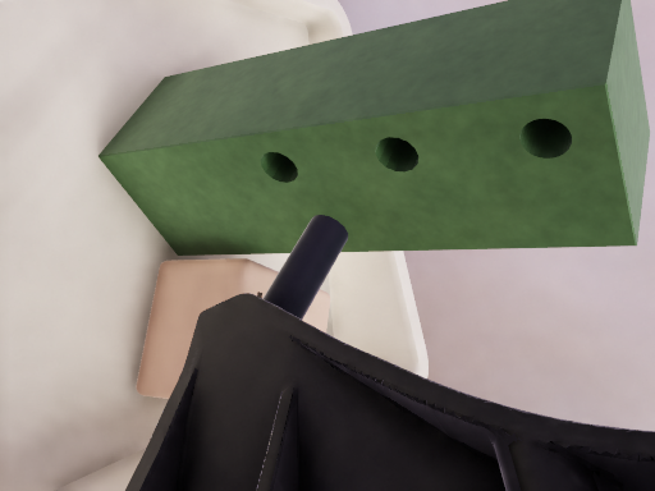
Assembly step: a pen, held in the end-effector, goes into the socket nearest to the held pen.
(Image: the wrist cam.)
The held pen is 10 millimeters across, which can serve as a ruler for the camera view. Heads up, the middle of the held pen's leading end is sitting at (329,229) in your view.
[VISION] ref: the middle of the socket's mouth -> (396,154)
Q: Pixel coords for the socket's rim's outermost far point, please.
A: (389,169)

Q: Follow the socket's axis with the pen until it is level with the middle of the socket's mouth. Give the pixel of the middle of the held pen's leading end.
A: (365,156)

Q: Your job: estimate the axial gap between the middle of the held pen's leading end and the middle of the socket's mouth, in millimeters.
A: 26.7 mm

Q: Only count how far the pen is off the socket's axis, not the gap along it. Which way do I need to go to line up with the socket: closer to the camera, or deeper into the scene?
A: Closer to the camera.

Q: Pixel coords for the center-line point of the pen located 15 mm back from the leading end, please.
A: (301,277)

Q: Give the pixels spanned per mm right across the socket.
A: 3.9

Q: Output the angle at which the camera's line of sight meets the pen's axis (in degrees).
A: 58 degrees

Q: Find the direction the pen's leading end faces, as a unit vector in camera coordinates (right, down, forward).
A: [0.43, -0.75, 0.50]

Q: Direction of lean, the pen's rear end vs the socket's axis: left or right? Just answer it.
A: Left

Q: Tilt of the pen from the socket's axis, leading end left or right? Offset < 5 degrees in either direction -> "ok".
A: ok

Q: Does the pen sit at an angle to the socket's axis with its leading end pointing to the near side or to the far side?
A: Near side

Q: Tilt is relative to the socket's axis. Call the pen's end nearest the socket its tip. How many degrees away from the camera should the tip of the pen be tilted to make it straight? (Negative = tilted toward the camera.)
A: 5°

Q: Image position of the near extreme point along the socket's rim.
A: (404,139)
